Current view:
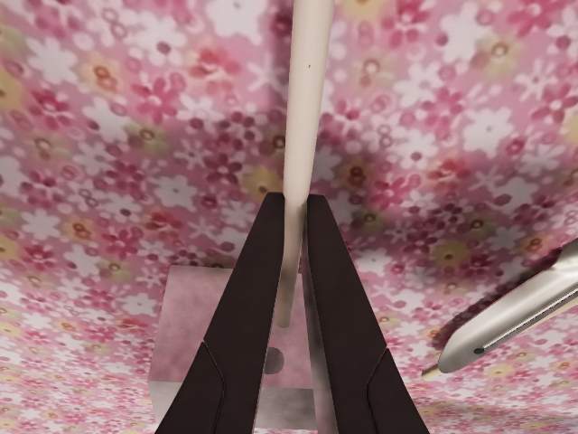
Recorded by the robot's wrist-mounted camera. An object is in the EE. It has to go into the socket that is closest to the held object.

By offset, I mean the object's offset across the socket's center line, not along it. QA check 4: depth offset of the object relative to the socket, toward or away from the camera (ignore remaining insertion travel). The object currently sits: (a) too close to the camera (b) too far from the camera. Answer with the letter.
b
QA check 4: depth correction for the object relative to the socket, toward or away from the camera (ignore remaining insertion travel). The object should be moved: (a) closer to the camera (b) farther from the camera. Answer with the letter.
a
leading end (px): (283, 322)
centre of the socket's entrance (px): (269, 360)
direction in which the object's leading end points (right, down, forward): [-0.06, 0.67, 0.74]
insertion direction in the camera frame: [-0.11, 0.66, 0.74]
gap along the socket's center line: 18 mm
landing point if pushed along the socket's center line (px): (277, 352)
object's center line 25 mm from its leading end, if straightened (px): (293, 272)
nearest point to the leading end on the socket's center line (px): (274, 331)
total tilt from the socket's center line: 3 deg
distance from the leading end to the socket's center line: 4 mm
